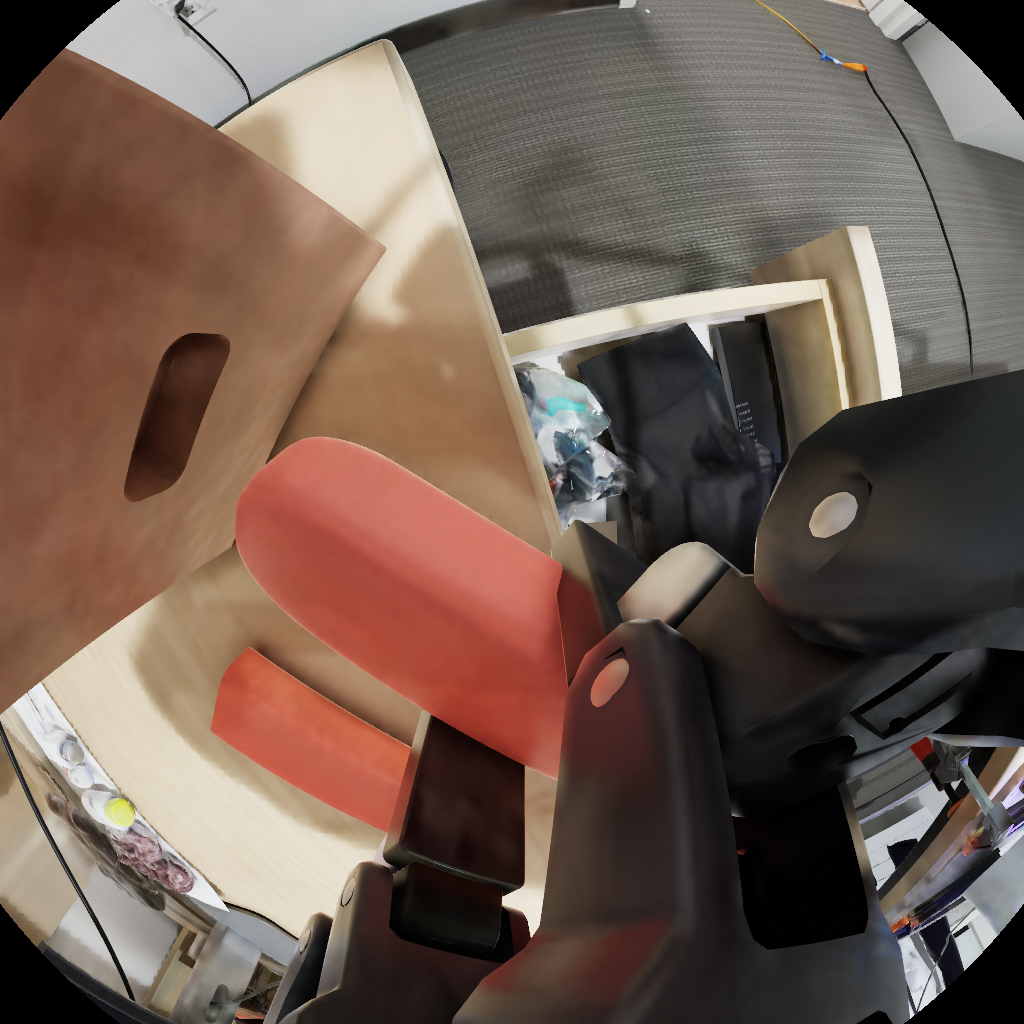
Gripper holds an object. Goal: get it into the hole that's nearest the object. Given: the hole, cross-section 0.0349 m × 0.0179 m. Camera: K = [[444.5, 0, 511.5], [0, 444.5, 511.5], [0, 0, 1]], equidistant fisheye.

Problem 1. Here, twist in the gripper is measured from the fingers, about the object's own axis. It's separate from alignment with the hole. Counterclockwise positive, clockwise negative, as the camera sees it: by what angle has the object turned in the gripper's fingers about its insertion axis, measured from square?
24.7°

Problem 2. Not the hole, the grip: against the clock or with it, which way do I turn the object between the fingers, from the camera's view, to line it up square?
with

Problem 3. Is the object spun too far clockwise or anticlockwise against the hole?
anticlockwise

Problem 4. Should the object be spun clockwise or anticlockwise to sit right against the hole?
clockwise

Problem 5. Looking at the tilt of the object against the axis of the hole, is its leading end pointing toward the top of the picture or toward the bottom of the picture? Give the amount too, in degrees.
0.9° down

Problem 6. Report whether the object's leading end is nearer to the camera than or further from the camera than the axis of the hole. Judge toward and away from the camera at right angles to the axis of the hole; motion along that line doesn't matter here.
Nearer

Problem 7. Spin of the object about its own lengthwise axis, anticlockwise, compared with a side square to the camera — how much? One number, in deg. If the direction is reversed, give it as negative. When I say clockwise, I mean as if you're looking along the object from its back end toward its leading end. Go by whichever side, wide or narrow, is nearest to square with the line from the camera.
-33.9

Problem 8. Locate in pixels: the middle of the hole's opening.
[173, 420]

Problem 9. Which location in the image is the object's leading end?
[260, 491]

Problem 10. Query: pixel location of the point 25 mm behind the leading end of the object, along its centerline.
[381, 579]

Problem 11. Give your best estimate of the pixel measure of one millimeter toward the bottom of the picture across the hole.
5.5

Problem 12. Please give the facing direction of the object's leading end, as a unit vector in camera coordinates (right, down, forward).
[-0.82, -0.56, -0.13]

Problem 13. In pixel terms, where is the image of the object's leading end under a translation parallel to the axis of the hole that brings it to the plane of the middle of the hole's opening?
[171, 415]
